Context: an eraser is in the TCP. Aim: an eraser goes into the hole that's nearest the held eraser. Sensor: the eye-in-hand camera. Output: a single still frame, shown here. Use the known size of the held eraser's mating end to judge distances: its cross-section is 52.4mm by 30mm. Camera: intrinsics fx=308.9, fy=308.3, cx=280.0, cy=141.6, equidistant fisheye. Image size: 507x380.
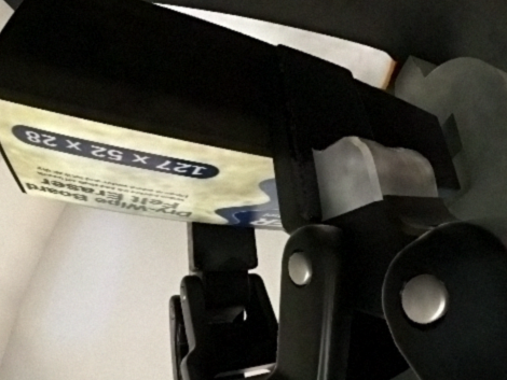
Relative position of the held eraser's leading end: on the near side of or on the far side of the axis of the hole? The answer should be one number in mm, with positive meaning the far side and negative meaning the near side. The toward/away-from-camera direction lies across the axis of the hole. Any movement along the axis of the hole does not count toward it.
-2.7
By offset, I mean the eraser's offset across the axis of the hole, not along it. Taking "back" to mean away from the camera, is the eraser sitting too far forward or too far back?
too far forward
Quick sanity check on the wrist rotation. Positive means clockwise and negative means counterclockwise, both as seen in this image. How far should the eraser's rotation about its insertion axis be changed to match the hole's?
-5°
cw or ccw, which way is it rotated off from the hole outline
cw
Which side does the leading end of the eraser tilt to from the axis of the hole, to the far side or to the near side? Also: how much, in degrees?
Far side, 27 degrees
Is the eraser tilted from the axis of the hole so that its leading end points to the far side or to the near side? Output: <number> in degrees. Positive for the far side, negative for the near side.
27
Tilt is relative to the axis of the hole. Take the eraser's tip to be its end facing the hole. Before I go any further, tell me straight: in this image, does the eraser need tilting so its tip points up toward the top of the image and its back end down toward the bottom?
No
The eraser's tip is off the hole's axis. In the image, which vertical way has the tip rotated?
Up
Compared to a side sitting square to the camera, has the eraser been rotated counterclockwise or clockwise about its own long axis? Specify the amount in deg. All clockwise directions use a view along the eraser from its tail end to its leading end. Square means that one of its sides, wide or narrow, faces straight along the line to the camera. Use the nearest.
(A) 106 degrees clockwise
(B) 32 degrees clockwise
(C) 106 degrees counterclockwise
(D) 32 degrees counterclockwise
D
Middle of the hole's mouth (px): [422, 188]
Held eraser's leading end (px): [396, 180]
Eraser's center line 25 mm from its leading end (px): [353, 171]
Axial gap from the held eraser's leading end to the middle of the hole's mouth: 14.2 mm
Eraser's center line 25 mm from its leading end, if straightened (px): [338, 165]
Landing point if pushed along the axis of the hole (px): [426, 187]
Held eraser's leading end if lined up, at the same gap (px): [393, 181]
